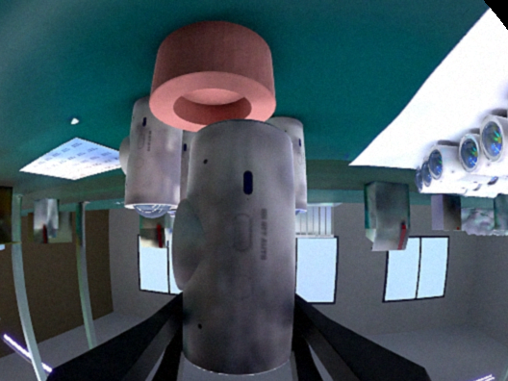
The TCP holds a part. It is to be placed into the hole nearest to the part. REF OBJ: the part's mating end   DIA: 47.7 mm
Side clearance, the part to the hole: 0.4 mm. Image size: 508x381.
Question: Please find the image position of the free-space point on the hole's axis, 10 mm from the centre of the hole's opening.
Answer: [211, 123]

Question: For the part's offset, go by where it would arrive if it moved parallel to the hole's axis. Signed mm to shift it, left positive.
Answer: 16 mm

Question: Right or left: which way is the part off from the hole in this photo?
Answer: It's off to the right.

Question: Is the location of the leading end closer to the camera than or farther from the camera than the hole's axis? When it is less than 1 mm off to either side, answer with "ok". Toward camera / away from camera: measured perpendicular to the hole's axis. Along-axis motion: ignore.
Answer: Closer

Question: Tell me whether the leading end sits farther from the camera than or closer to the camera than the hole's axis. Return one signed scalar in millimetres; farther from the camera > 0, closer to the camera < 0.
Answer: -26

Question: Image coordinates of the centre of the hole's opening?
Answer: [212, 109]

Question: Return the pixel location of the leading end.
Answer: [241, 144]

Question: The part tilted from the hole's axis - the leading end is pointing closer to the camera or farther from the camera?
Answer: Farther

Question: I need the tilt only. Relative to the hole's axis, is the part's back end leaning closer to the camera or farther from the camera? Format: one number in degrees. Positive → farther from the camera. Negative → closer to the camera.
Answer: -7

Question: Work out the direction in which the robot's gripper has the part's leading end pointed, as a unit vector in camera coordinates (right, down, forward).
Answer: [0.03, -0.99, 0.11]

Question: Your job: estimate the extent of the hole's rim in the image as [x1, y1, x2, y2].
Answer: [173, 88, 251, 125]

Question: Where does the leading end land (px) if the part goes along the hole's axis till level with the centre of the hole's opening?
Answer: [240, 86]

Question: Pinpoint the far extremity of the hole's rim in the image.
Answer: [213, 125]

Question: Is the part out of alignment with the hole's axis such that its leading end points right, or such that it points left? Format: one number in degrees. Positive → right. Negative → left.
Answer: 1

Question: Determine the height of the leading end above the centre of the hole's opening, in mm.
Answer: 34
